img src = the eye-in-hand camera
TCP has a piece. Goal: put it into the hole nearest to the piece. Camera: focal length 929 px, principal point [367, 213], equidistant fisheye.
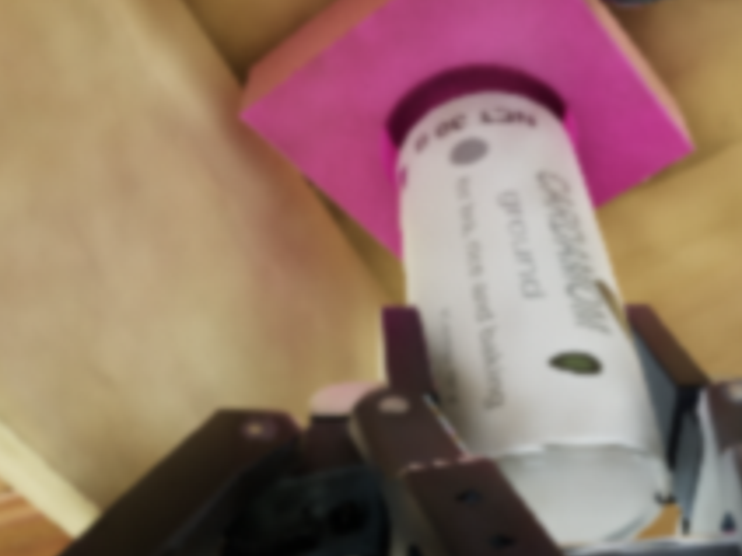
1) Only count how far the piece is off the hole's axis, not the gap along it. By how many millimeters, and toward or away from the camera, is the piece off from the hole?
2 mm away from the camera.

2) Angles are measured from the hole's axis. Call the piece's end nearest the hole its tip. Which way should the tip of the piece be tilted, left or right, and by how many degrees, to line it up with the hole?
Right, 3.3 degrees

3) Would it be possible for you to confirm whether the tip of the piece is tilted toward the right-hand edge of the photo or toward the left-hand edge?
It is tilted toward the left-hand edge.

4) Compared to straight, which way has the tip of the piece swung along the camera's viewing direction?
Toward the camera

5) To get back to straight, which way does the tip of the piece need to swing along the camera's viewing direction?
Away from the camera

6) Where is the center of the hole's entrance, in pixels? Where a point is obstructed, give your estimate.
[479, 148]

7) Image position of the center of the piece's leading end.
[484, 163]

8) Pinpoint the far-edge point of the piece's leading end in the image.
[491, 227]

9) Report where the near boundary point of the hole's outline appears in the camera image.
[469, 64]

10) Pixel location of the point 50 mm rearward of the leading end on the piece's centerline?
[517, 329]

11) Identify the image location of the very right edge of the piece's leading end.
[570, 151]

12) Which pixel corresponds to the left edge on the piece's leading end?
[397, 176]

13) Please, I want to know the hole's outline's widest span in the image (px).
197 px

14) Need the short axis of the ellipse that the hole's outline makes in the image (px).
159 px

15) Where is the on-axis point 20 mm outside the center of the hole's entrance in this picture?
[485, 204]

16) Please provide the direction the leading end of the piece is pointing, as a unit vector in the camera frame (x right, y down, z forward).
[-0.03, -0.65, 0.76]

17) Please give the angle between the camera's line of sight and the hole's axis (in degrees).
35.9°

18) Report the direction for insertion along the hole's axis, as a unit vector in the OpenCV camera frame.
[0.03, -0.64, 0.77]

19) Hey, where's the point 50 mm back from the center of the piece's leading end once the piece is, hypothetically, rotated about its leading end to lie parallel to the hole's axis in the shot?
[501, 325]

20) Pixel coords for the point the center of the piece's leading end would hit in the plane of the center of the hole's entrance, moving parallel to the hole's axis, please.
[483, 155]
